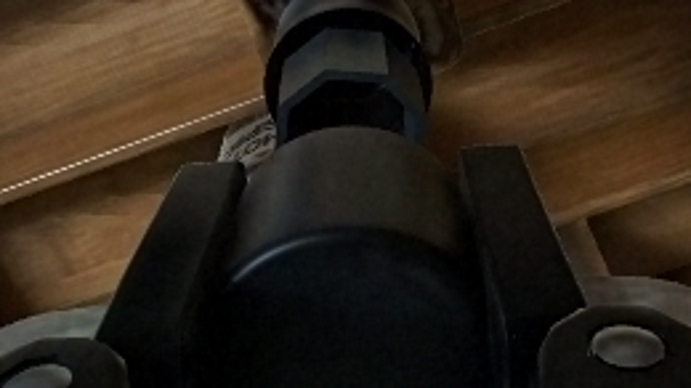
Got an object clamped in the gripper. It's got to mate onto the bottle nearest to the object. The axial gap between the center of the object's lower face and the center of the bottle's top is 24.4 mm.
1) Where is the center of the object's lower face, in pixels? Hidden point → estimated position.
(352, 230)
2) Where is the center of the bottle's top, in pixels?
(350, 139)
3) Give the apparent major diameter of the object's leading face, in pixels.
234
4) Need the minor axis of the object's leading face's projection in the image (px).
198
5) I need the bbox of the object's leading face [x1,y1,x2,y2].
[236, 125, 469, 324]
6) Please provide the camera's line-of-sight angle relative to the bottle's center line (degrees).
28
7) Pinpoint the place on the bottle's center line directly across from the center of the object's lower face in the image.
(353, 242)
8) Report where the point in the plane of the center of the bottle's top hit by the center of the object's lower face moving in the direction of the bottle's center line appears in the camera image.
(349, 129)
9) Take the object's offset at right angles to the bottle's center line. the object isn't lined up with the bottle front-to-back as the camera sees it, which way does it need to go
back, away from the camera
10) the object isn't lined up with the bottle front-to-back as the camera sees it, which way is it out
forward, toward the camera
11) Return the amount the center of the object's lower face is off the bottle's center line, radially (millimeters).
1.6
